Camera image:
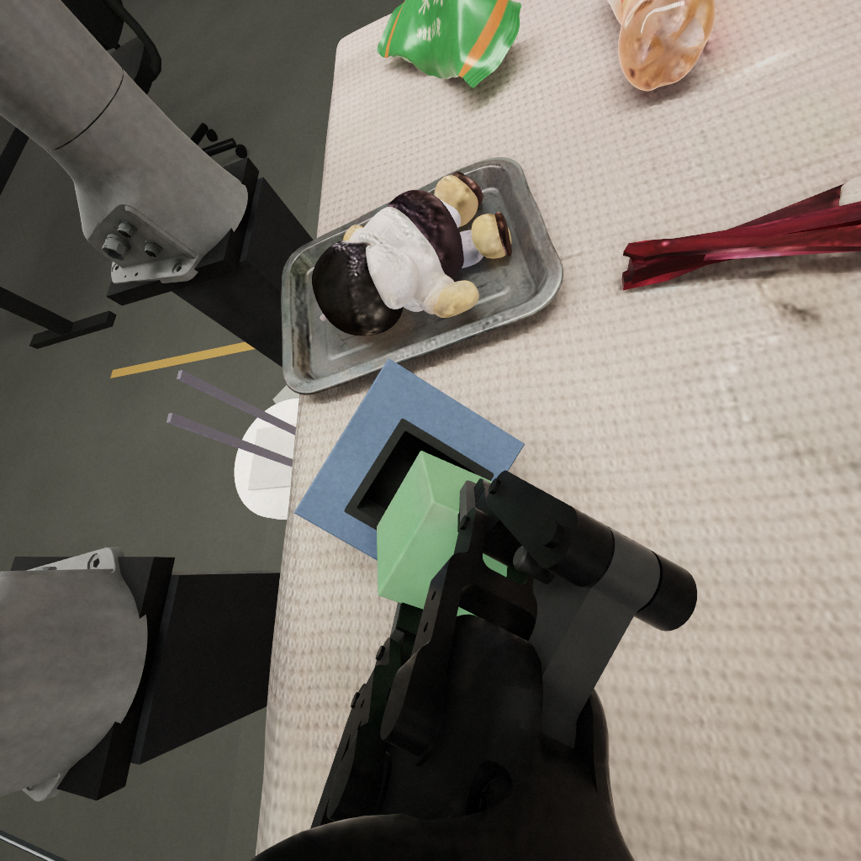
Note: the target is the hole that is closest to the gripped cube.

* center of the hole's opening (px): [419, 492]
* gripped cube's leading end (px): [439, 506]
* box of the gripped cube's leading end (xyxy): [376, 448, 503, 556]
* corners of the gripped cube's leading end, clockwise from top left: [420, 448], [503, 485], [456, 556], [376, 526]
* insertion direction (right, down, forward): [-0.06, -0.07, 1.00]
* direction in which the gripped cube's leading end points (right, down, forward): [-0.12, -0.36, 0.93]
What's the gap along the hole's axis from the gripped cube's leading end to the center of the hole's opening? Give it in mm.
Can't tell exactly from nearly end-on: roughly 0 to 22 mm. A look from the side would settle it.
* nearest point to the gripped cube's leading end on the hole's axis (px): [420, 497]
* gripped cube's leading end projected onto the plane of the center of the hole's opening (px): [437, 500]
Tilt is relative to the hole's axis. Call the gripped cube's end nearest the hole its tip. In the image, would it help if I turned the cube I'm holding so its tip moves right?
Yes
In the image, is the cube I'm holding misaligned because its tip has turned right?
No
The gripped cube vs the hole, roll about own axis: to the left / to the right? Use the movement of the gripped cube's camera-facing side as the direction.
left
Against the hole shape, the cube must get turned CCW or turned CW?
CW
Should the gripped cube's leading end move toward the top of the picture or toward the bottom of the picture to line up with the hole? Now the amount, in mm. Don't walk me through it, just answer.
up, 4.8 mm
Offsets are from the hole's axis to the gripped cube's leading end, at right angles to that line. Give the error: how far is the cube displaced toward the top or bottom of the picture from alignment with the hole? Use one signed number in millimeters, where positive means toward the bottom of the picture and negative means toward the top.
+4.8 mm
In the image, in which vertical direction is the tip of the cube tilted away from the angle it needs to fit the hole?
Up
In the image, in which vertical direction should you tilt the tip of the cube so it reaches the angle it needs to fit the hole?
Down
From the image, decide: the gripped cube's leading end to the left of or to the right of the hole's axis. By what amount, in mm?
right, 10.1 mm
